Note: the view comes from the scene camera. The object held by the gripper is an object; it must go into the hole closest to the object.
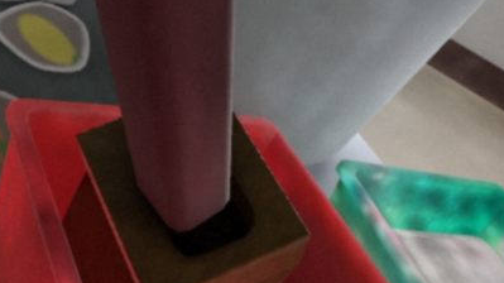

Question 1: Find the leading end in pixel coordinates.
[181, 187]

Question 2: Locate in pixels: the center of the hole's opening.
[199, 200]

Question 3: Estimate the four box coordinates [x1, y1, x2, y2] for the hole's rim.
[147, 151, 255, 256]

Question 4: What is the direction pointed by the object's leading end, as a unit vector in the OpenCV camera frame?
[0.09, 0.57, 0.82]

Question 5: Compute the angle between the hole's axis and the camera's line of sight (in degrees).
25.3°

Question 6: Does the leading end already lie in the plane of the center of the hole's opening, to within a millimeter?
yes

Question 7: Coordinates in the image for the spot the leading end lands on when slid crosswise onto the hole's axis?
[199, 199]

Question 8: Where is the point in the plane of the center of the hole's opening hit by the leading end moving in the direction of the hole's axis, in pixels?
[181, 188]

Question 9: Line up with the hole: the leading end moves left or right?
right

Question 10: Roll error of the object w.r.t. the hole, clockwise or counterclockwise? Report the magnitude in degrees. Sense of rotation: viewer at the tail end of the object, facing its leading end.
counterclockwise, 9.7°

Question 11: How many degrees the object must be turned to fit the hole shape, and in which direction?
9.7° clockwise

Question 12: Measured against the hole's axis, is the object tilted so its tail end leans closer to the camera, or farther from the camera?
farther

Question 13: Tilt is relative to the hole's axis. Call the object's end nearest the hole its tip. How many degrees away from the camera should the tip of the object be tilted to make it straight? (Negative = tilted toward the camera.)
1.5°

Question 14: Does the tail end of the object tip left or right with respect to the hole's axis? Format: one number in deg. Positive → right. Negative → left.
-1.8

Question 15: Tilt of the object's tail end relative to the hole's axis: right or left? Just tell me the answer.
left

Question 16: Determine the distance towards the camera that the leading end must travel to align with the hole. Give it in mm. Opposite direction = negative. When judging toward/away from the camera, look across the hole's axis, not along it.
3.2

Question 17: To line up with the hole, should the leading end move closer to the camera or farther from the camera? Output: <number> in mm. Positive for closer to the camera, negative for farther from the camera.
3.2

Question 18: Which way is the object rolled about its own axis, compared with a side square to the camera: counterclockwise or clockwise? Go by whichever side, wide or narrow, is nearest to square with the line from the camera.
counterclockwise
